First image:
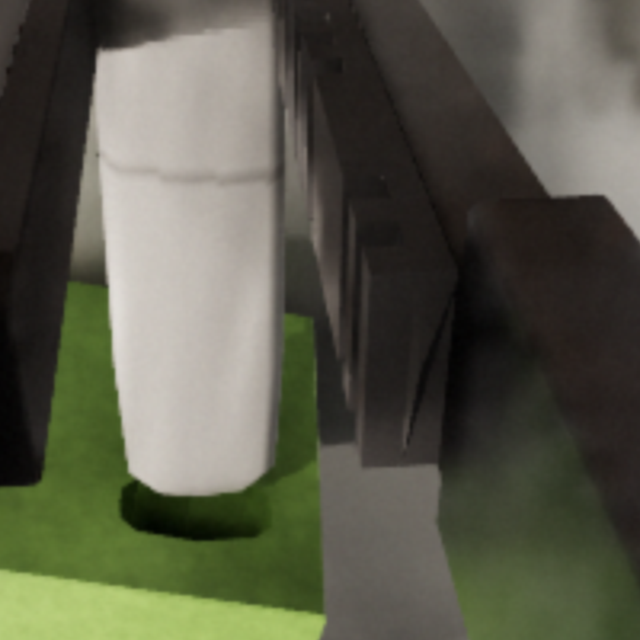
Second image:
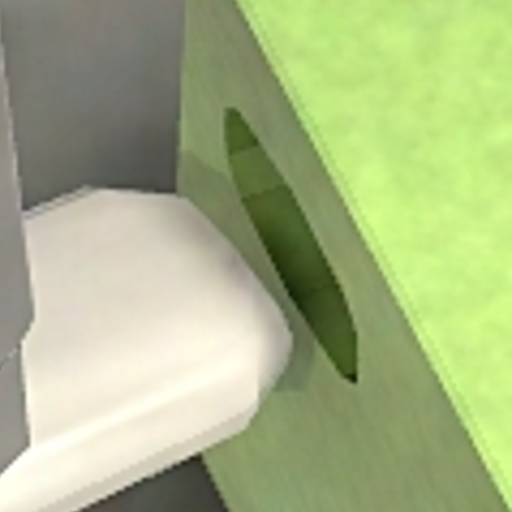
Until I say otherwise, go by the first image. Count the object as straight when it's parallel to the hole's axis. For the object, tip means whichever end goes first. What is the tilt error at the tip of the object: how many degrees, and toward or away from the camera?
6.8° away from the camera

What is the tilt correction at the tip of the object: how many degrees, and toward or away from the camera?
6.8° toward the camera

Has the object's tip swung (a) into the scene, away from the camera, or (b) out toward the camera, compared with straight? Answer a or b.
a

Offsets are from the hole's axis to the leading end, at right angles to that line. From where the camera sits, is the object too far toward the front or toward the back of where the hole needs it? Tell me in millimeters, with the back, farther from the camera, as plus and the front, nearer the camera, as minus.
+2.0 mm

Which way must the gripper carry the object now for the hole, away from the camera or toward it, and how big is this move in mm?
Toward the camera, 2.0 mm.

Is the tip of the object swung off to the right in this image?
Yes.

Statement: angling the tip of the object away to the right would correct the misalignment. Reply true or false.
false
